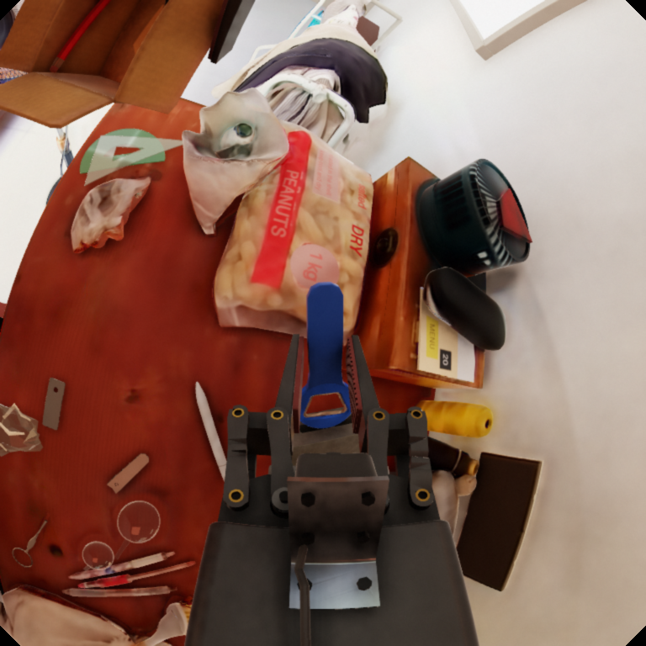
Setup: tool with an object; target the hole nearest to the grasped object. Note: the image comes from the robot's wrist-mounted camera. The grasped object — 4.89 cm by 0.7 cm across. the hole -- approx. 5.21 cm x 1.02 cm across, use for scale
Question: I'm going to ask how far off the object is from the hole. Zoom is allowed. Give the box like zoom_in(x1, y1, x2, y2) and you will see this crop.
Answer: zoom_in(190, 260, 420, 490)
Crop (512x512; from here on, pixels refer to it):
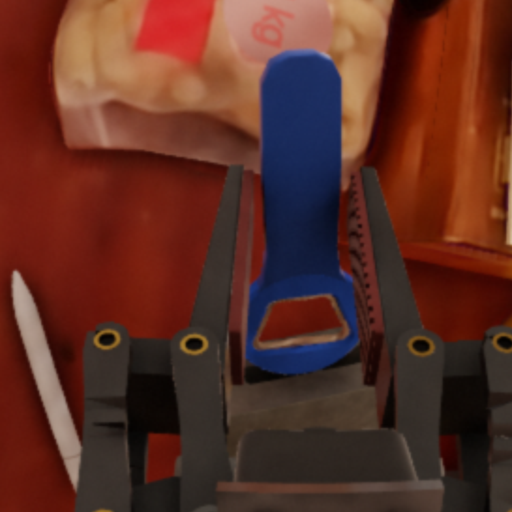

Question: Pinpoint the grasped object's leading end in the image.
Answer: [300, 369]

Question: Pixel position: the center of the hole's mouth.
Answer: [307, 364]

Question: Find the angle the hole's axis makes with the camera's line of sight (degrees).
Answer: 47°

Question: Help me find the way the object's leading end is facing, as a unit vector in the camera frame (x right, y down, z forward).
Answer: [0.00, 0.91, 0.42]

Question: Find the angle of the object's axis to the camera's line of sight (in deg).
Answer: 46°

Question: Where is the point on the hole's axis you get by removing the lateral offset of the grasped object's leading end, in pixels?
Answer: [308, 352]

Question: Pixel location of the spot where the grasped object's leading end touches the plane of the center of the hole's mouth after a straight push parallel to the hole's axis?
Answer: [300, 381]

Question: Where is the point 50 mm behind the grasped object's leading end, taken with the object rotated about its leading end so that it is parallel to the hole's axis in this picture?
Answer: [302, 262]

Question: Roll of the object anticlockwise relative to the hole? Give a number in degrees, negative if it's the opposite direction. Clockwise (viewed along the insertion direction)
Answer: -6

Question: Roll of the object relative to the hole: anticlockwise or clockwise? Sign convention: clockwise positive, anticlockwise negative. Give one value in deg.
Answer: 6

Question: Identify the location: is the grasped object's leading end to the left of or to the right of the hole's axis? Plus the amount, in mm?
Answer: Left, 2.6 mm

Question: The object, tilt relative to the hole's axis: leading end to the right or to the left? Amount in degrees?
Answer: Right, 1°

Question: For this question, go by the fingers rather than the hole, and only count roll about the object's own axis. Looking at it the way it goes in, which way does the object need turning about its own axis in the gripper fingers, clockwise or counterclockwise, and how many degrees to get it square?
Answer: 10° clockwise

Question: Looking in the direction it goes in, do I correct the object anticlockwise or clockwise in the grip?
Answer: clockwise

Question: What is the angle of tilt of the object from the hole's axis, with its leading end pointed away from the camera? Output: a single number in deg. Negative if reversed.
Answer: 1

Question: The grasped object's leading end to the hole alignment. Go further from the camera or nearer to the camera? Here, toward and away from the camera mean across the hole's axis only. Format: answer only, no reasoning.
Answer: Further

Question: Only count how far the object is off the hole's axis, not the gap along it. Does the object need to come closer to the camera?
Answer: No.
